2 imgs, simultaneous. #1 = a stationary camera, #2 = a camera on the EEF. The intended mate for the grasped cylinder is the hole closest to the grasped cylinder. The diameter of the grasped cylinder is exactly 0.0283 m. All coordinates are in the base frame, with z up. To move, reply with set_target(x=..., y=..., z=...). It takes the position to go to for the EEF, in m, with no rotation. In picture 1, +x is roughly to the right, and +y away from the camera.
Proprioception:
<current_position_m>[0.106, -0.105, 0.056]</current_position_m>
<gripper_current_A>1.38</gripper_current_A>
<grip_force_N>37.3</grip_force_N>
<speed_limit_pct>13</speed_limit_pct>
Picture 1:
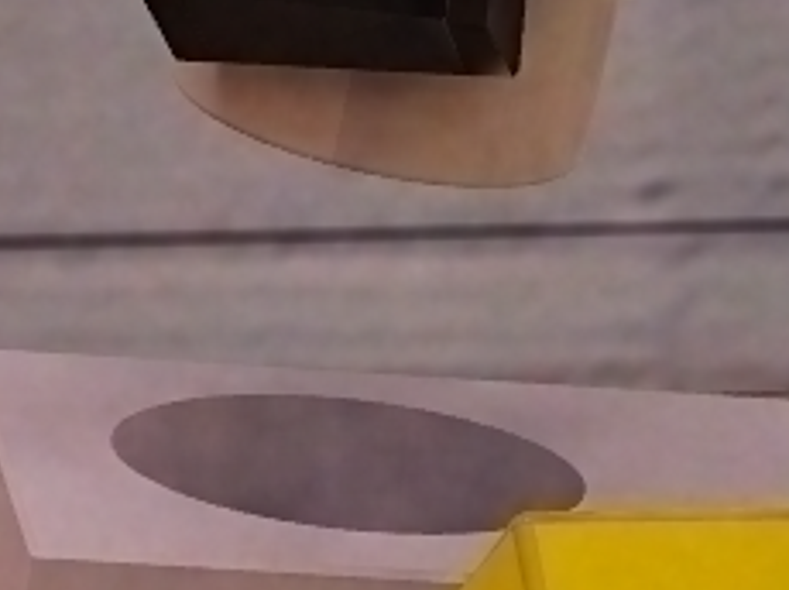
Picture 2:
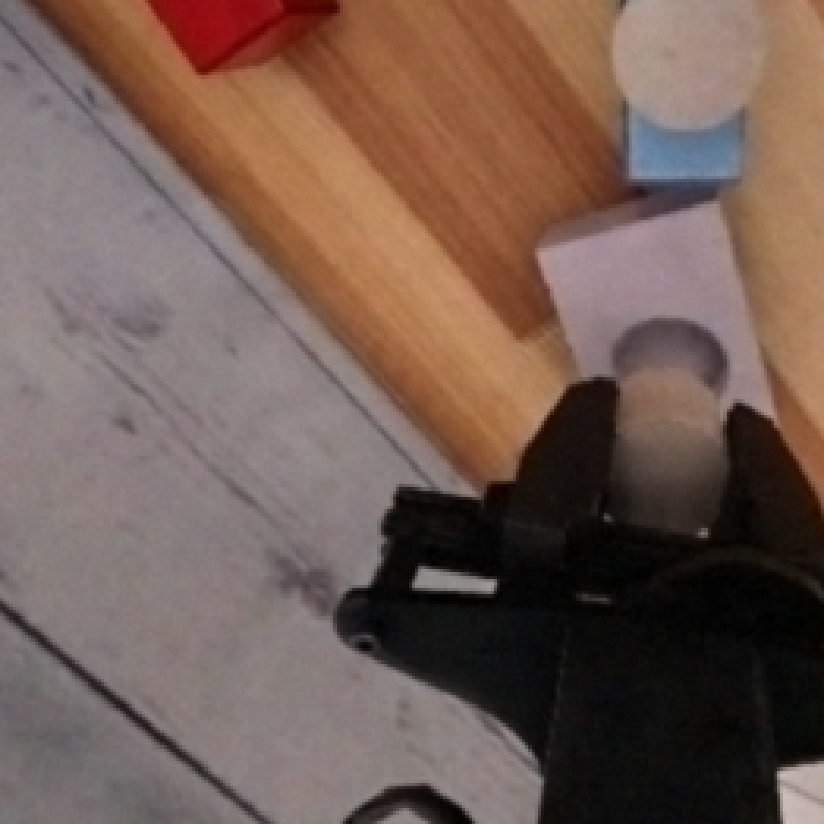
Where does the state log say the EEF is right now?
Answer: [0.106, -0.105, 0.056]
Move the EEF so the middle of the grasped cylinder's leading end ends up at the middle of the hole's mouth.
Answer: set_target(x=0.107, y=-0.106, z=0.032)
